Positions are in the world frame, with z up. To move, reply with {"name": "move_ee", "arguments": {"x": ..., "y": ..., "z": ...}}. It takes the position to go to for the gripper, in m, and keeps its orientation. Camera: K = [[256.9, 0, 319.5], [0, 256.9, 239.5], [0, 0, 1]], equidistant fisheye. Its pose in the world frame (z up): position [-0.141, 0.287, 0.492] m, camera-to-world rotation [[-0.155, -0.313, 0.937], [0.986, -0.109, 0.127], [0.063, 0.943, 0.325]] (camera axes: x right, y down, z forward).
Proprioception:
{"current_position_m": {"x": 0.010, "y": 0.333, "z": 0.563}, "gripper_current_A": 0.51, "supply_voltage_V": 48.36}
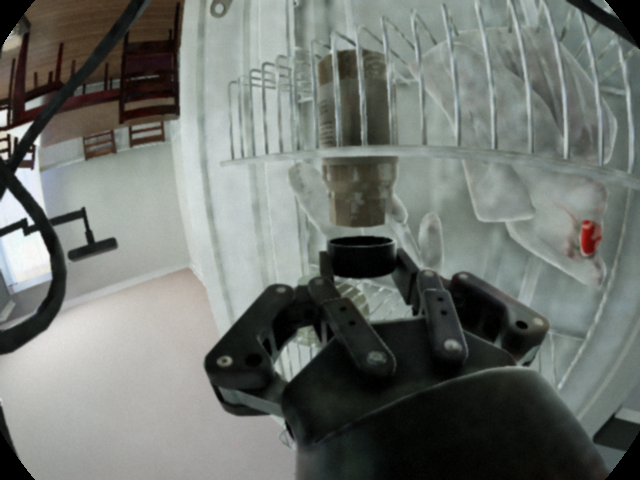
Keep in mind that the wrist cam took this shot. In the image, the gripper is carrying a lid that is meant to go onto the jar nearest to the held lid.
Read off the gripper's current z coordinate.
0.563 m
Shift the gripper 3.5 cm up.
{"name": "move_ee", "arguments": {"x": 0.010, "y": 0.333, "z": 0.598}}
